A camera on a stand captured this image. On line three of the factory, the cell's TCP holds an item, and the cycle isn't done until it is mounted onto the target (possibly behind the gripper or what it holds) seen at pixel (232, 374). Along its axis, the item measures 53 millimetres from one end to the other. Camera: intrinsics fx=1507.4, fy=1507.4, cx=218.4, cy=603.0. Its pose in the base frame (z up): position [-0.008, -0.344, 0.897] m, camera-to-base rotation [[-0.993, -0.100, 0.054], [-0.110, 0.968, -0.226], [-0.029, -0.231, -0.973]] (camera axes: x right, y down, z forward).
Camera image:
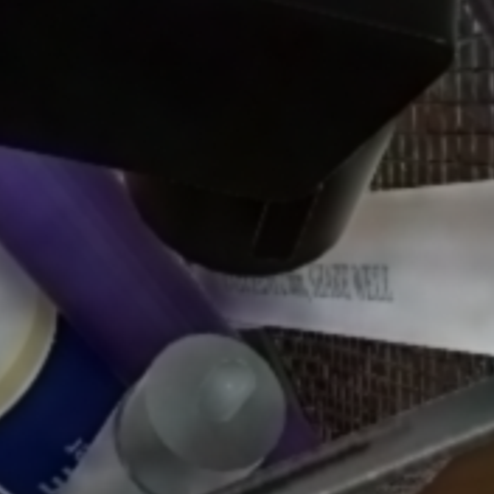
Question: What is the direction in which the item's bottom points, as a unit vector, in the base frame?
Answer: [0.19, 0.03, -0.98]
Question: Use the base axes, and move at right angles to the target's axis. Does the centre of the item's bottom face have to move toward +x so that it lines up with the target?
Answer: yes
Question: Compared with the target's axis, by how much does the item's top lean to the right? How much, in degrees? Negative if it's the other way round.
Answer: 11
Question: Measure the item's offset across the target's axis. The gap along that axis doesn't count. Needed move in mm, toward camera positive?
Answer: 6 mm
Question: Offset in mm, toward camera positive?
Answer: -6 mm
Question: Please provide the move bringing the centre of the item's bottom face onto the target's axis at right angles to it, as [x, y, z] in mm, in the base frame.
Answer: [0.6, 6.2, 0.0]
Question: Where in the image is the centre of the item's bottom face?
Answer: (242, 166)
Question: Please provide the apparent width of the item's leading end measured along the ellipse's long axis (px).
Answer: 246 px
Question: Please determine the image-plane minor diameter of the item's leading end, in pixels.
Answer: 215 px
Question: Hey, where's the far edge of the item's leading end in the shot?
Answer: (237, 57)
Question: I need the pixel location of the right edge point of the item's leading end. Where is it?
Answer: (361, 173)
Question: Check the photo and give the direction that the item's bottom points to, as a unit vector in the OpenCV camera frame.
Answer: [-0.17, 0.24, 0.96]
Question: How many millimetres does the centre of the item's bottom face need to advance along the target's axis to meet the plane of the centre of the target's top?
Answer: 26 mm
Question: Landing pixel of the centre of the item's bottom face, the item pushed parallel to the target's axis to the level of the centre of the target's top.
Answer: (246, 311)
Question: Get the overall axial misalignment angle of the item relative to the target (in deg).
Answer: 11°
